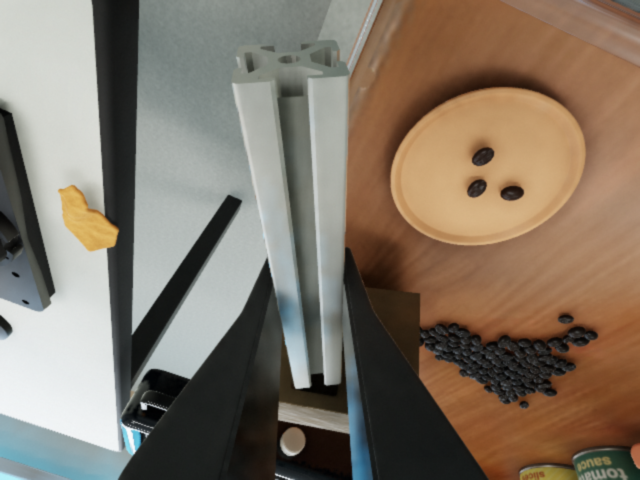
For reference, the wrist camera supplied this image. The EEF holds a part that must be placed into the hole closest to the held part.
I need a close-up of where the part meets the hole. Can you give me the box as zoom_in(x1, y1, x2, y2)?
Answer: zoom_in(210, 250, 420, 460)
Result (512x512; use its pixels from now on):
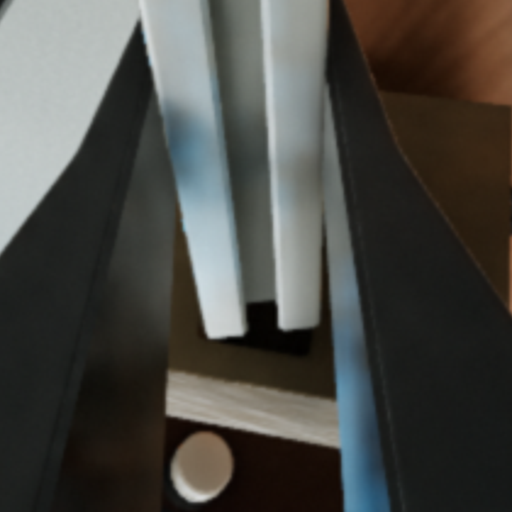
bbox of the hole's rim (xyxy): [194, 227, 325, 357]
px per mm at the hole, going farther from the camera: 5.0
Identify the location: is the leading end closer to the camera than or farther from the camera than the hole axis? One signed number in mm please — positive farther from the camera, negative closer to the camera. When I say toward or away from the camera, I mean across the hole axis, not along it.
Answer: 0
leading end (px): (258, 277)
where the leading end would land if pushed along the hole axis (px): (262, 290)
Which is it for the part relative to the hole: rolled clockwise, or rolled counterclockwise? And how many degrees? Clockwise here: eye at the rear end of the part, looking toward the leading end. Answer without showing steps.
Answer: counterclockwise, 17°
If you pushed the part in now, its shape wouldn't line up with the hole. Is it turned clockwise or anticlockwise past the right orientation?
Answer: It's turned anticlockwise past it.
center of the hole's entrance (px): (262, 289)
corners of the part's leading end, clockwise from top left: (200, 232), (306, 221), (321, 326), (205, 339)
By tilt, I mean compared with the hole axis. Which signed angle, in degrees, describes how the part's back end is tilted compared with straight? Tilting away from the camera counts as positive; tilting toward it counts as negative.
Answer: +5°
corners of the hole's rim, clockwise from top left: (219, 227), (325, 243), (308, 357), (194, 338)
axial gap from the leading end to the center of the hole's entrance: 8 mm
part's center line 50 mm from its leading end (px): (245, 127)
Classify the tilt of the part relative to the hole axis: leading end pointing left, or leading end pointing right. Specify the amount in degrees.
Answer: left, 6°
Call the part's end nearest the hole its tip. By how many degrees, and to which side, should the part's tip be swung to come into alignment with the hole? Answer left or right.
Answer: 6 degrees, right
